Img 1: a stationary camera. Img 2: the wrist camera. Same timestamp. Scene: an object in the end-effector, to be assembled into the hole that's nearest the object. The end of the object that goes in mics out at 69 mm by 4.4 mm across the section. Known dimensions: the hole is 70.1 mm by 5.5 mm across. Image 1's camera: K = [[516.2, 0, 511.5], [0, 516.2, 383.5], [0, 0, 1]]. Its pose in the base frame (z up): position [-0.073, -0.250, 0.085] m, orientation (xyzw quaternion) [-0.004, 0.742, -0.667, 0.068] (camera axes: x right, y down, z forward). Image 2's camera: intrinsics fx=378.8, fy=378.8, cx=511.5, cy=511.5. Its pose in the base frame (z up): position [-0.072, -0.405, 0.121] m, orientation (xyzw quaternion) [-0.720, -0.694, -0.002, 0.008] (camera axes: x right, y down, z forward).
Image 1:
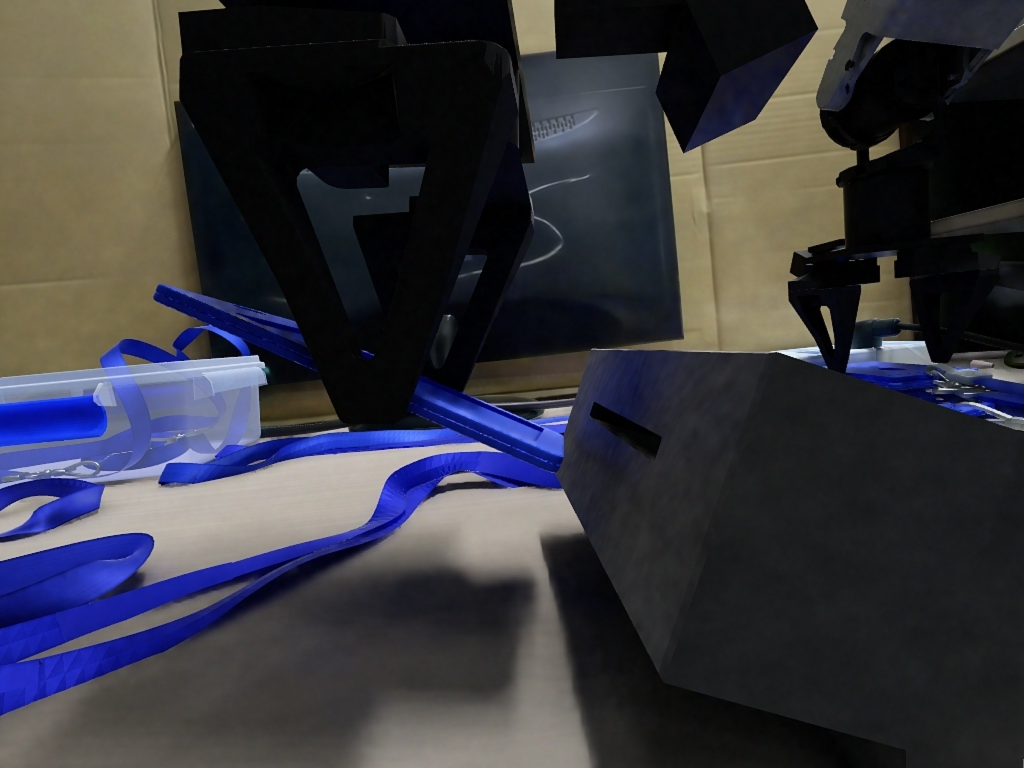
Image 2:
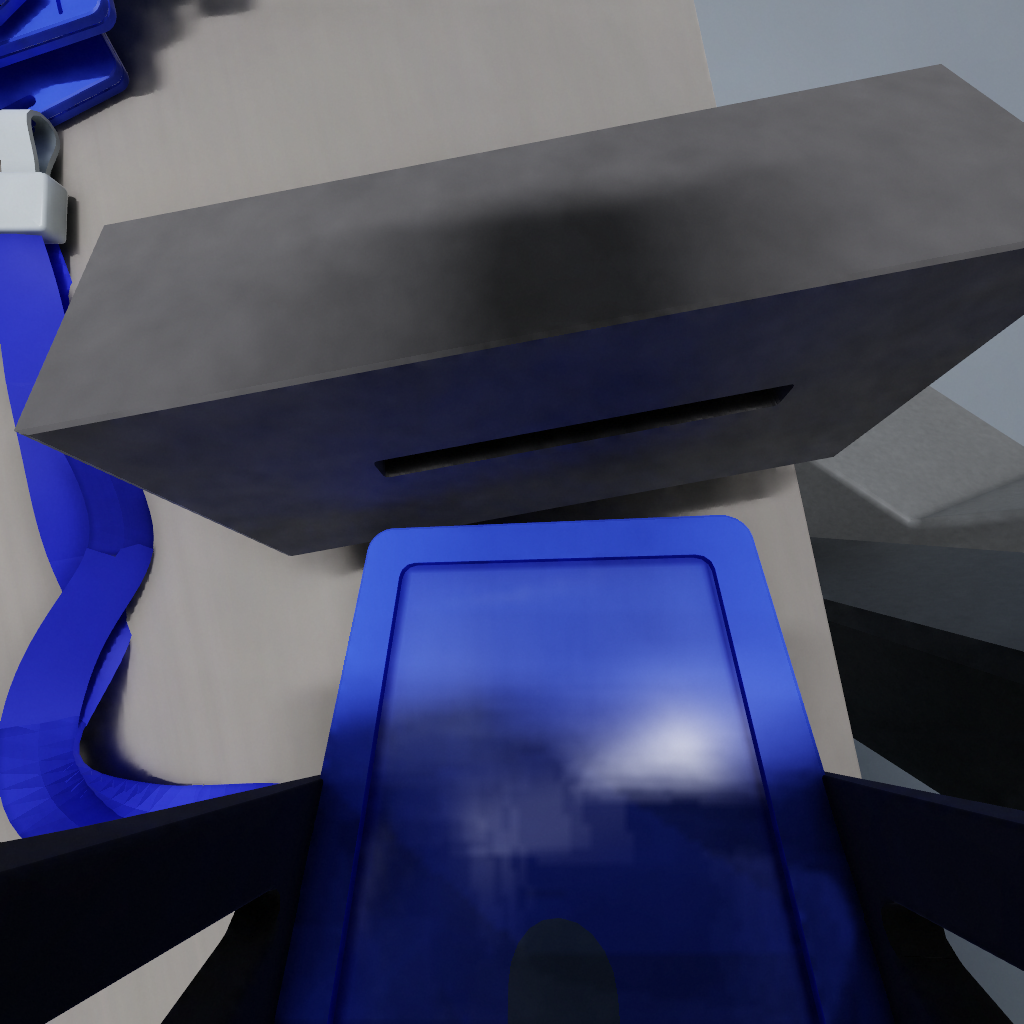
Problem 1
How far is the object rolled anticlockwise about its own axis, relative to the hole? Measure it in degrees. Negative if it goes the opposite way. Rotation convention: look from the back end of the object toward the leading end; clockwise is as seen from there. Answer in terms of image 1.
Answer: 2
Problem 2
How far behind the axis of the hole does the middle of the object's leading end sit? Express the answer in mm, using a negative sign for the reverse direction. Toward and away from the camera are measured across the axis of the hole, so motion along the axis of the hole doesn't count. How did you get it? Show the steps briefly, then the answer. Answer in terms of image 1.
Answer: Image 1: leading end at (561,451), hole at (616,424)
Image 2: leading end at (548,525), hole at (581,432)
Let g be the gap along the axis, d the offset away from image 1's camera, and s the offset downward in image 1
s ≈ 11.8 mm
In image 1 it looks 12.6 mm out along the axis: 0.96 g + 0.27 d - 0.01 s = 12.6
In image 2 it looks -10.6 mm across the axis (right is positive): -0.99 d - 0.13 s = -10.6
Solving: g = 10.7 mm, d = 9.2 mm
So: 9.2
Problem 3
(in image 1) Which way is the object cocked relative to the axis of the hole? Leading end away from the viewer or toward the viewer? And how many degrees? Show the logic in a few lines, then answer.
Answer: If it were straight, the object would be seen about 79° from end-on
It's seen about 88° from end-on
Its back end leans 88 - 79 = 9° away from the viewer, so its leading end points toward the viewer
So: Toward, 9°
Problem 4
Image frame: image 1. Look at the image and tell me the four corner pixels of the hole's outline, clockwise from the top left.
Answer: (593,401), (662,437), (653,462), (589,416)
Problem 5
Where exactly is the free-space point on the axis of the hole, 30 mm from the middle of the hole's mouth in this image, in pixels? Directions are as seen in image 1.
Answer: (512,392)
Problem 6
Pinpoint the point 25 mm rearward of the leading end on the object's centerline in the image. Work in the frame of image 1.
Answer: (483,417)
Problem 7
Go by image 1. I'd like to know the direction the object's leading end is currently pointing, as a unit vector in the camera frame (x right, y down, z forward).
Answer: [0.92, 0.39, -0.10]
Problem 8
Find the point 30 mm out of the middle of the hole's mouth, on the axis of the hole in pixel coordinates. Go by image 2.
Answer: (632,611)
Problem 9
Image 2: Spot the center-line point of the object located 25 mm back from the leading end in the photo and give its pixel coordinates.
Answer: (552,667)
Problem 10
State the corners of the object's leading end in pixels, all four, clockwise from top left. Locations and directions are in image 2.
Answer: (376,527), (739,512), (730,523), (385,536)
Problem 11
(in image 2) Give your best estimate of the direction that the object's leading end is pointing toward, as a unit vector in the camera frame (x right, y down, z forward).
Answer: [0.02, -0.88, 0.47]
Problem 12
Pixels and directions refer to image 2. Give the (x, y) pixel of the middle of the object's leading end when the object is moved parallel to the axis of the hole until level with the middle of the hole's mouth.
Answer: (537,476)
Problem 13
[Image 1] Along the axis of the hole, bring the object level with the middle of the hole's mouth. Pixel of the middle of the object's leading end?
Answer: (596,461)
